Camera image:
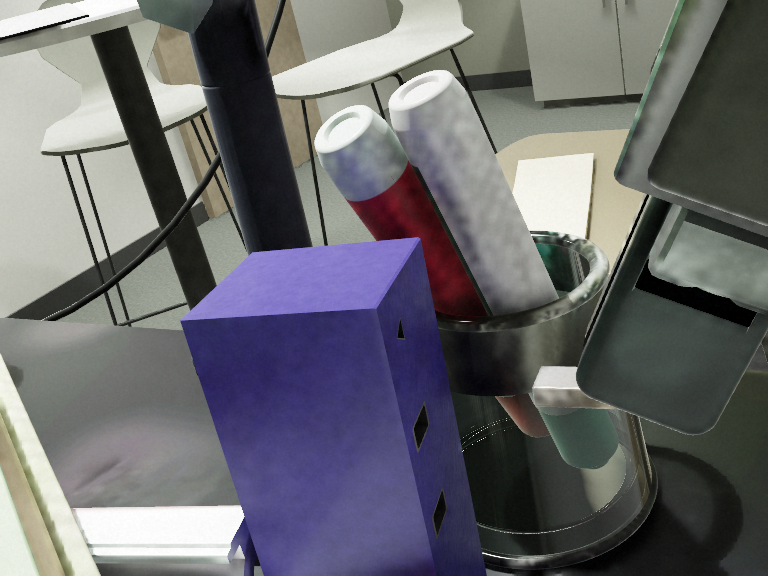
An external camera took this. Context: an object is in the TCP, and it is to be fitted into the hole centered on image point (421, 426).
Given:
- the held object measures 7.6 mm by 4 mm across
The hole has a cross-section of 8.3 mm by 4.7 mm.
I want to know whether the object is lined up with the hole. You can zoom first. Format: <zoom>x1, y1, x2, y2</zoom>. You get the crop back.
<zoom>340, 200, 660, 520</zoom>
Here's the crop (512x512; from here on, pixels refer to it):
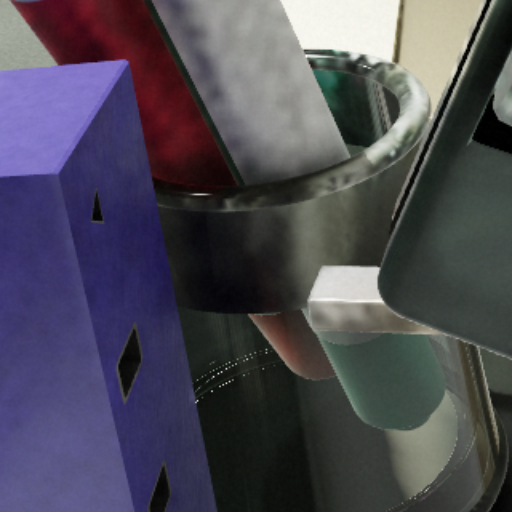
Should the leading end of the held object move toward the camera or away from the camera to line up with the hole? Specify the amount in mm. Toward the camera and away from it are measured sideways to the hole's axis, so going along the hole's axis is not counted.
away, 6 mm
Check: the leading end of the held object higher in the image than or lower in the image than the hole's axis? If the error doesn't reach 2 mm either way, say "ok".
higher
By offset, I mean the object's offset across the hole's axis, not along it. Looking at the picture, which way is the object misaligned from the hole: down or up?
Up
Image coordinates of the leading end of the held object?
(315, 297)
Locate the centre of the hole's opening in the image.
(130, 362)
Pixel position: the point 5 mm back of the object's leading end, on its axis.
(361, 298)
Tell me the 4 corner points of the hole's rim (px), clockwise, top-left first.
(134, 326), (141, 359), (125, 399), (117, 365)
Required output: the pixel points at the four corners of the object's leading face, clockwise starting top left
(320, 263), (324, 294), (310, 331), (306, 300)
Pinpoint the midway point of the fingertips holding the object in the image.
(472, 293)
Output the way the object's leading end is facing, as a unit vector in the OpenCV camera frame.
[-0.92, 0.02, 0.40]
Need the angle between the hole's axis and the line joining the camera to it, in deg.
73°
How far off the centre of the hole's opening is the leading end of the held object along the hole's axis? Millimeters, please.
23 mm
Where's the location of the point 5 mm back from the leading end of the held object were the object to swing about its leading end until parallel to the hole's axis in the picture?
(362, 296)
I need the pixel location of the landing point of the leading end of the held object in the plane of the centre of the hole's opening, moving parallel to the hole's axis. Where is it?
(111, 303)
